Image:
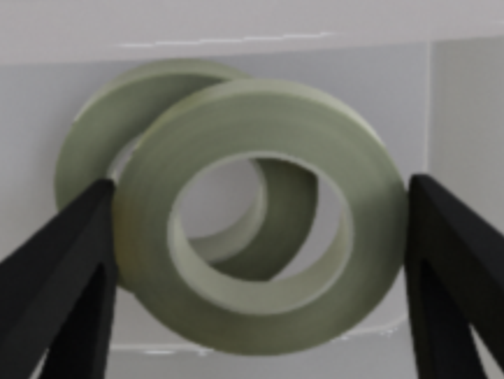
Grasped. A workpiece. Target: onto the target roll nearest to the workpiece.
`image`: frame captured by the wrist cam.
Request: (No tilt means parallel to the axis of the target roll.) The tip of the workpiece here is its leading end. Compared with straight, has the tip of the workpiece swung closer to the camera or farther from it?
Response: farther
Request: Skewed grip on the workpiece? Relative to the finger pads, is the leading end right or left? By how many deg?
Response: left, 0.1°
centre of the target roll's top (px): (185, 199)
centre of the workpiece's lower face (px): (260, 213)
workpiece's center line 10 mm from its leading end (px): (260, 237)
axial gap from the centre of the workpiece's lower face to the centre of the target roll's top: 6.8 mm
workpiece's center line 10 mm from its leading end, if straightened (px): (264, 240)
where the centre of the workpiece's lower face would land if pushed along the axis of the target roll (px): (257, 197)
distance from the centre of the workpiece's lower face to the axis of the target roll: 13.9 mm
